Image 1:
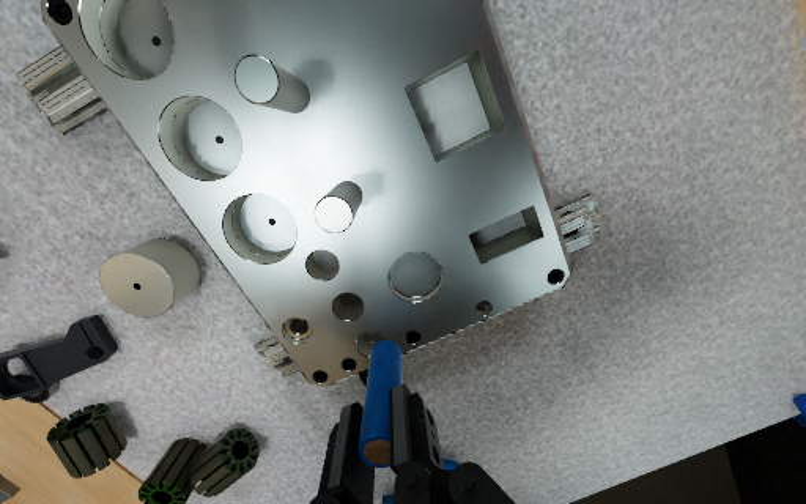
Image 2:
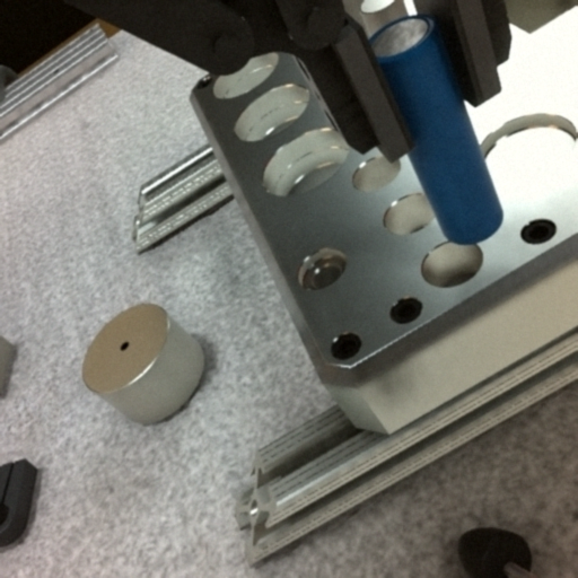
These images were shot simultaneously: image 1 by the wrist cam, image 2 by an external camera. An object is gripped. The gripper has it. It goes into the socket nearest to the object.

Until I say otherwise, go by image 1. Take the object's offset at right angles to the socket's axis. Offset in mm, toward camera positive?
3.7 mm
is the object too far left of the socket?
no
